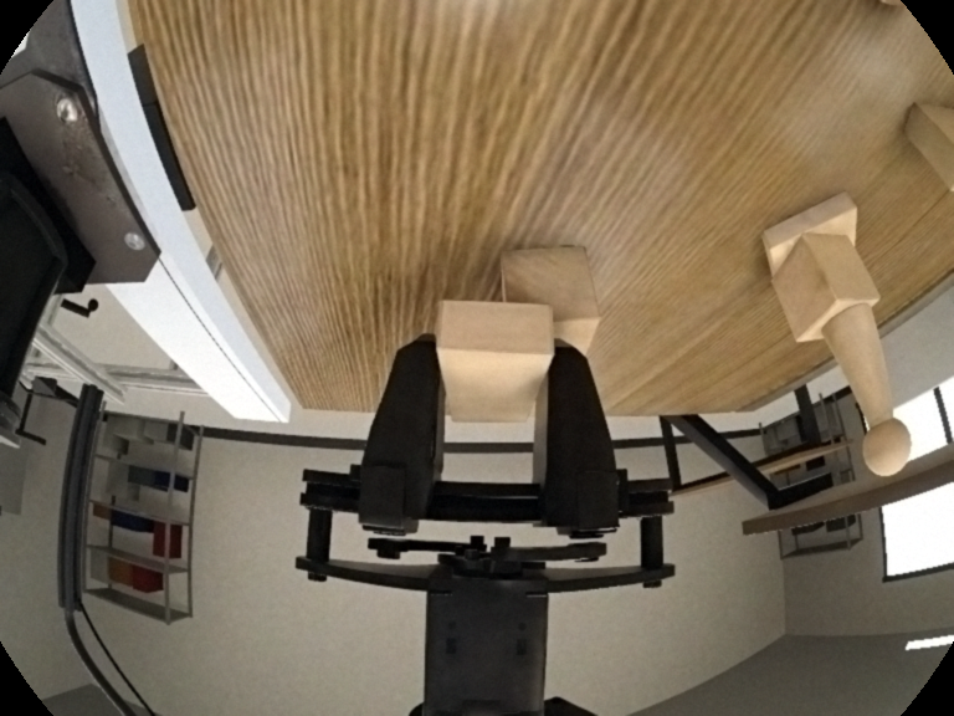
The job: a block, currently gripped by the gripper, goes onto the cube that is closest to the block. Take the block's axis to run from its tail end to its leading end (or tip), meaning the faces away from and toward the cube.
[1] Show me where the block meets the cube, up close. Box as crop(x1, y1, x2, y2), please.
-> crop(330, 110, 700, 480)
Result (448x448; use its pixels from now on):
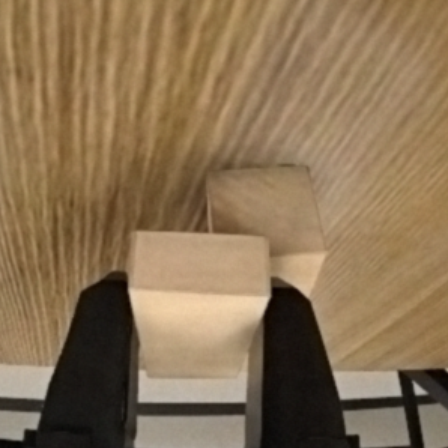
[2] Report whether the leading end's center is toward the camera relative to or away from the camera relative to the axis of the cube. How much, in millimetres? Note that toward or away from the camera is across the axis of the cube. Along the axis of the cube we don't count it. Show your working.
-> Leading end at [195, 295], cube at [267, 284]
Gap along the axis ≈ 4.0 mm
Pushed straight on, it lands at [194, 282]
Its miss has a component of 9.8 px toward the camera
Scale that way ≈ 1.7 px/mm
Offset = 9.8 / 1.7 = 5.8 mm
Final answer: toward, 5.8 mm
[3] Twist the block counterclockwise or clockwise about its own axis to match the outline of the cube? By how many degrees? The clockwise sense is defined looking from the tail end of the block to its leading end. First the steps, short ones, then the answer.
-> Across its leading end, its midline runs from [141, 294] to [249, 296]
Matched to the cube, that would run from [141, 296] to [249, 294]
So it's rolled about 5° clockwise
Final answer: counterclockwise, 5°
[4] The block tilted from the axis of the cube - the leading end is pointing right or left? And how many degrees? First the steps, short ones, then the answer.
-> Leading end at [195, 295]
10 mm back along its center line: [195, 330]
If it were straight, that would be at [197, 330]
The difference has a component of 2.7 px left
At about 3.92 px/mm, that's 2.7 / 3.92 = 0.7 mm
Its tail end leans asin(0.7 / 10) = 4° that way, so its leading end points right
Final answer: right, 4°
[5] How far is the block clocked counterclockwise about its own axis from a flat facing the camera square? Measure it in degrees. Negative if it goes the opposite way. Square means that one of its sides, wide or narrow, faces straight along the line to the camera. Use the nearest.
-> -2
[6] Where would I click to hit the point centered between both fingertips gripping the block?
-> [196, 296]
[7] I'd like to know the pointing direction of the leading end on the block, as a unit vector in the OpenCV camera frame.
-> [0.03, -0.90, 0.43]
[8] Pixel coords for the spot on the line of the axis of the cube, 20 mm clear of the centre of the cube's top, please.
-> [276, 352]
